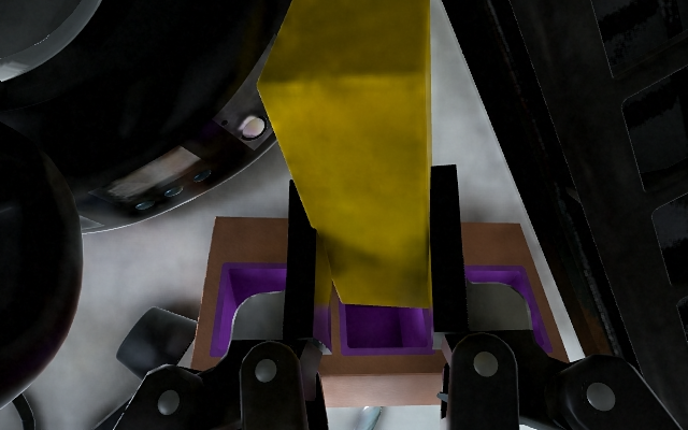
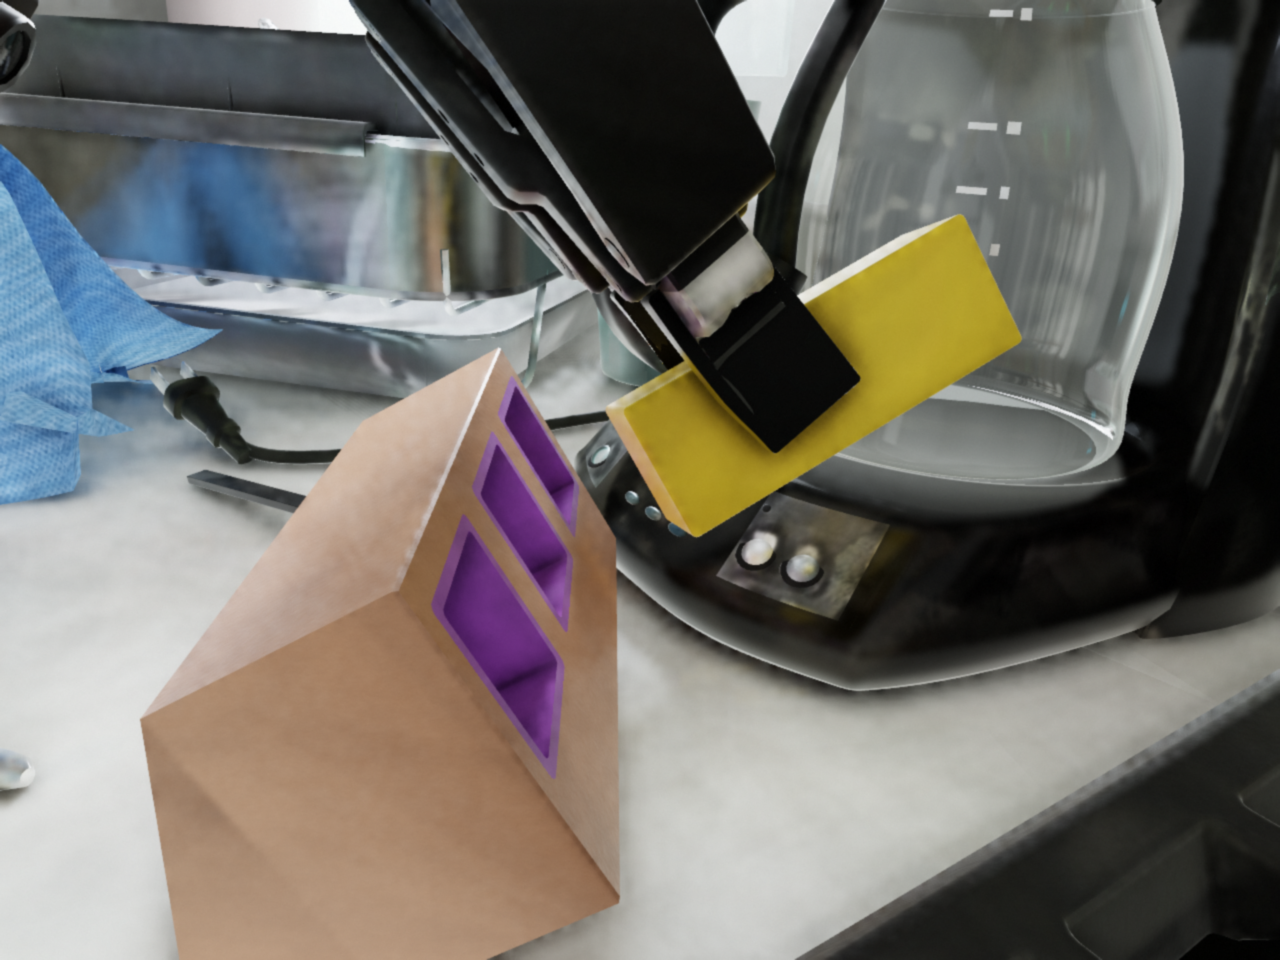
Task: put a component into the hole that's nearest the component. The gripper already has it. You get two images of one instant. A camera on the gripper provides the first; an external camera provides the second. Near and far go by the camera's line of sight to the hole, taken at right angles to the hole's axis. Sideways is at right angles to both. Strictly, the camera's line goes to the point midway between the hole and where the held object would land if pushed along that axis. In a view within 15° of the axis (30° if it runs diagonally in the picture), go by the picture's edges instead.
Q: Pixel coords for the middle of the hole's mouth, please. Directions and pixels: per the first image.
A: (383, 306)
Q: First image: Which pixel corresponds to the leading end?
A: (388, 264)
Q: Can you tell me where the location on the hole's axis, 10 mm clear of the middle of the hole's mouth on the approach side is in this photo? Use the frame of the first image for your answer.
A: (388, 293)
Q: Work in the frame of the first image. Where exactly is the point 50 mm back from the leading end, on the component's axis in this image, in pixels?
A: (368, 149)
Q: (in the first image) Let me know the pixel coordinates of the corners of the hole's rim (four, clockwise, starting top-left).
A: (343, 269), (415, 270), (428, 347), (347, 348)
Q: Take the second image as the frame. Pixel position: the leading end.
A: (646, 470)
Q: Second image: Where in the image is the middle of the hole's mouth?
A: (527, 527)
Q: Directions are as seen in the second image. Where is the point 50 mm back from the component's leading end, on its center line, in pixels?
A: (850, 350)
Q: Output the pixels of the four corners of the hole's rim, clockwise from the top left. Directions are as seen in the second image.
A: (496, 442), (567, 554), (561, 619), (480, 495)
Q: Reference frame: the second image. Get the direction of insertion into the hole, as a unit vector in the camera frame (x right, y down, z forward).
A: [-0.88, 0.44, 0.16]
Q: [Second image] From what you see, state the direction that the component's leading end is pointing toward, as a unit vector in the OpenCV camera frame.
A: [-0.86, 0.51, -0.11]
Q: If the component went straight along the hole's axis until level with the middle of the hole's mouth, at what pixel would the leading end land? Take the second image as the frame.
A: (533, 527)
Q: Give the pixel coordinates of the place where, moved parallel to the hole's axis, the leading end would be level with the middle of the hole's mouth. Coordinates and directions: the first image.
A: (375, 302)
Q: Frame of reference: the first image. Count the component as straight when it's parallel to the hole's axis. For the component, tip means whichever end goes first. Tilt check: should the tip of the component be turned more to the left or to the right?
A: left
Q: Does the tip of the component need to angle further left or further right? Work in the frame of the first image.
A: Further left
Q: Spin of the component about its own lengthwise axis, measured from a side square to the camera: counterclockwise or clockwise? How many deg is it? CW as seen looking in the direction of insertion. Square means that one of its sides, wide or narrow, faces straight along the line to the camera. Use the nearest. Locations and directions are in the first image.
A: Clockwise, 13 deg
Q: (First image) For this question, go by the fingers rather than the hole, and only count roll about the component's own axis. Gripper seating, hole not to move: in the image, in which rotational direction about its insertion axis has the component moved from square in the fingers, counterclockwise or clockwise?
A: Clockwise
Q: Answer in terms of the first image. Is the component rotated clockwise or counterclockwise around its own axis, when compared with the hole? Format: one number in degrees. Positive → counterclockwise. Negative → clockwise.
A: -11
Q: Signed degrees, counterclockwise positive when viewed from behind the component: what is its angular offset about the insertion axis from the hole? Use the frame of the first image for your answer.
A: -11
